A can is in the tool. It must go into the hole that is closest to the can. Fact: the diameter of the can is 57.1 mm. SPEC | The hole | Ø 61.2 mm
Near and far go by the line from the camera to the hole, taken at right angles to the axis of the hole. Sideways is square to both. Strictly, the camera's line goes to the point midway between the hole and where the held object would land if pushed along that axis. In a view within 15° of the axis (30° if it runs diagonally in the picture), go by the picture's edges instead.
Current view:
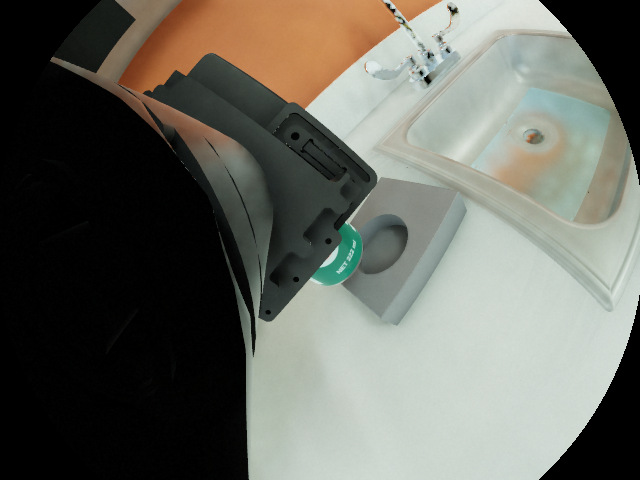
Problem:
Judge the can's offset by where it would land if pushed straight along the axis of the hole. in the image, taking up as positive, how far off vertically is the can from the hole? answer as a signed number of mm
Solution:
-31 mm

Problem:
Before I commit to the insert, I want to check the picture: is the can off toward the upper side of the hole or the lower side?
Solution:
It's off toward the lower side in the picture.

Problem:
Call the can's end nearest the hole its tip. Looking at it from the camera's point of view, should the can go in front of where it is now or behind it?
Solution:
front

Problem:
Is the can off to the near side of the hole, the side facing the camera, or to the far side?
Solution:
far

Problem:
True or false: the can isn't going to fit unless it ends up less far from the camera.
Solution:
True
